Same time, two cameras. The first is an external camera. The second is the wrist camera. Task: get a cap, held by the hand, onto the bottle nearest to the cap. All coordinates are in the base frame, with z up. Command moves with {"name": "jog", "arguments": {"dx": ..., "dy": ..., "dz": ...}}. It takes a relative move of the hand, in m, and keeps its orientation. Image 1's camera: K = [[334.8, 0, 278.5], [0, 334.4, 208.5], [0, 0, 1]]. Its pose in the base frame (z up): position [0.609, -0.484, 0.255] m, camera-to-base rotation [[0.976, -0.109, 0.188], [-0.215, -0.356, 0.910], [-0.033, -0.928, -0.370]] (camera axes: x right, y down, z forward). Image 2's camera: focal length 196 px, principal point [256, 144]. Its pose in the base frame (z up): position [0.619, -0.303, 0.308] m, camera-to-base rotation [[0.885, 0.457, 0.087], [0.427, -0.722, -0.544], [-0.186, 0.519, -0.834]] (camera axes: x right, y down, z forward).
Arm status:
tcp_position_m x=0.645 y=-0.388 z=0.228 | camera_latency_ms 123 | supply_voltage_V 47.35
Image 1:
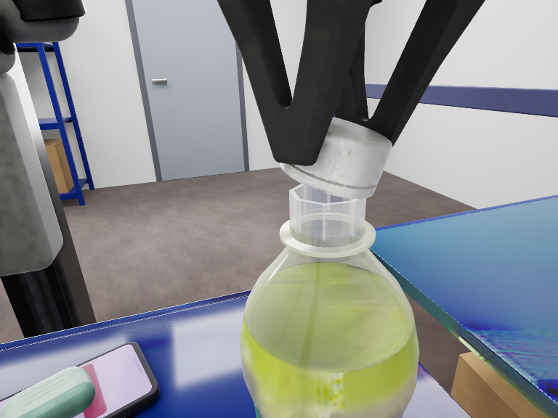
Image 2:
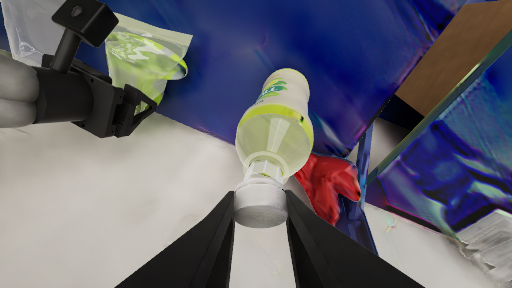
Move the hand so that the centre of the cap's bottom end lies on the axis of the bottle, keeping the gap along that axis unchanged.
{"name": "jog", "arguments": {"dx": 0.000, "dy": 0.000, "dz": 0.000}}
